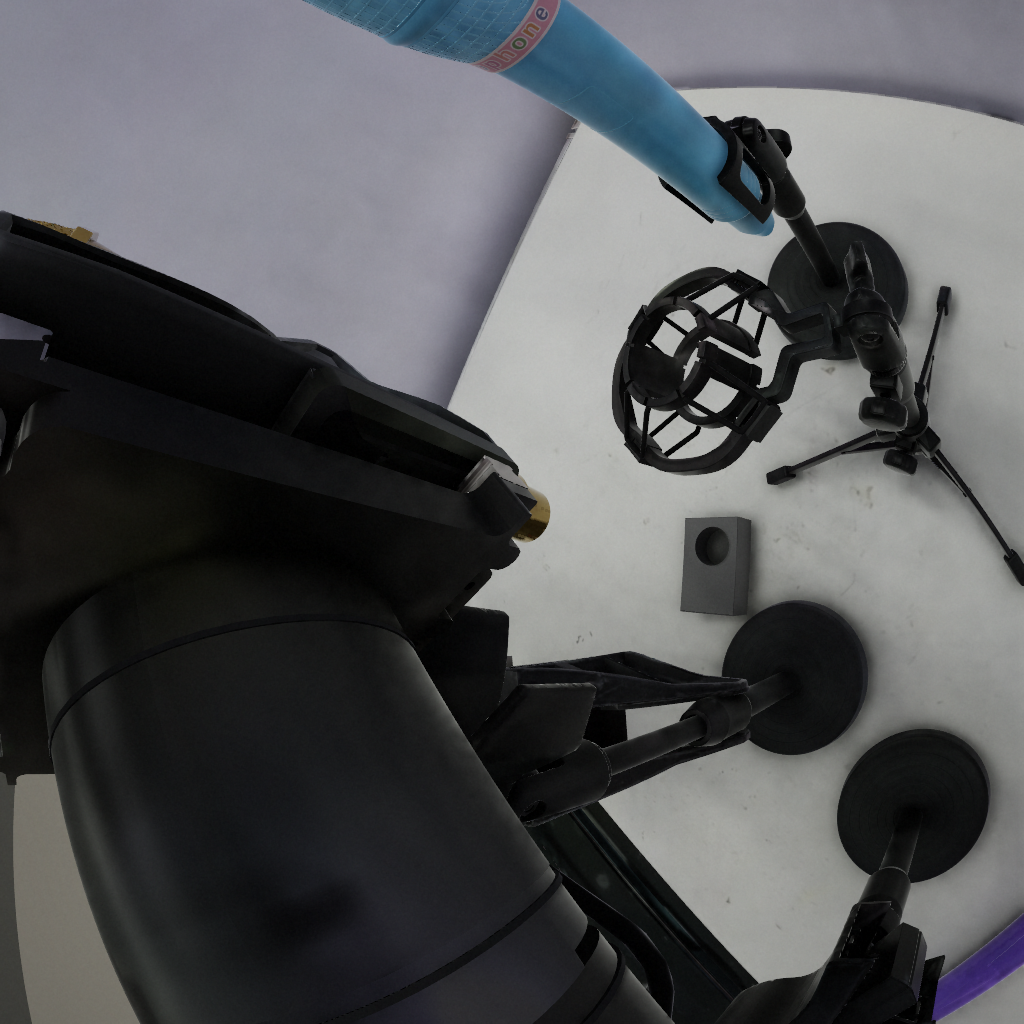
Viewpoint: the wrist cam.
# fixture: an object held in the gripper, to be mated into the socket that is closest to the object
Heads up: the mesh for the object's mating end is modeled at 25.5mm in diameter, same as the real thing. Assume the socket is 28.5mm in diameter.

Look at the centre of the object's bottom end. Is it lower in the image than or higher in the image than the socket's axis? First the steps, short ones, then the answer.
Leading end at (529, 516), socket at (711, 546)
Gap along the axis ≈ 182.0 mm
Pushed straight in, it lands at (710, 544)
Its miss has a component of 1.5 px up in the image
Scale that way ≈ 1.37 px/mm
Offset = 1.5 / 1.37 = 1.1 mm
Answer: Higher

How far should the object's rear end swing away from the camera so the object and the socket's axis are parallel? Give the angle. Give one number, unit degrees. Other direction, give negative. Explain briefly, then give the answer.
Leading end at (529, 516)
10 mm back along its center line: (515, 511)
If it were straight, that would be at (512, 514)
The difference has a component of 2.3 px closer to the camera
At about 1.45 px/mm, that's 2.3 / 1.45 = 1.6 mm
Its rear end leans asin(1.6 / 10) = 9° that way, so its leading end points farther from the camera
Answer: 9

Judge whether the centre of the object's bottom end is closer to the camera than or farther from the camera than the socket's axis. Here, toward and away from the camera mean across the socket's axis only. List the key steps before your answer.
Leading end at (529, 516), socket at (711, 546)
Gap along the axis ≈ 182.0 mm
Pushed straight in, it lands at (710, 544)
Its miss has a component of 1.8 px farther from the camera
Scale that way ≈ 1.19 px/mm
Offset = 1.8 / 1.19 = 1.5 mm
Answer: Farther
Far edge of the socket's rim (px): (695, 543)
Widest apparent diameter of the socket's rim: 39 px
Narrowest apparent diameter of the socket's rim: 34 px
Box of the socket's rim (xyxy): [695, 526, 729, 565]
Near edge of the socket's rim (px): (728, 548)
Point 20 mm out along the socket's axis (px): (699, 544)
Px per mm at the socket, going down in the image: 1.4
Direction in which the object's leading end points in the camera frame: [0.61, 0.25, 0.75]
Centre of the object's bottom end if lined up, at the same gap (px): (530, 519)
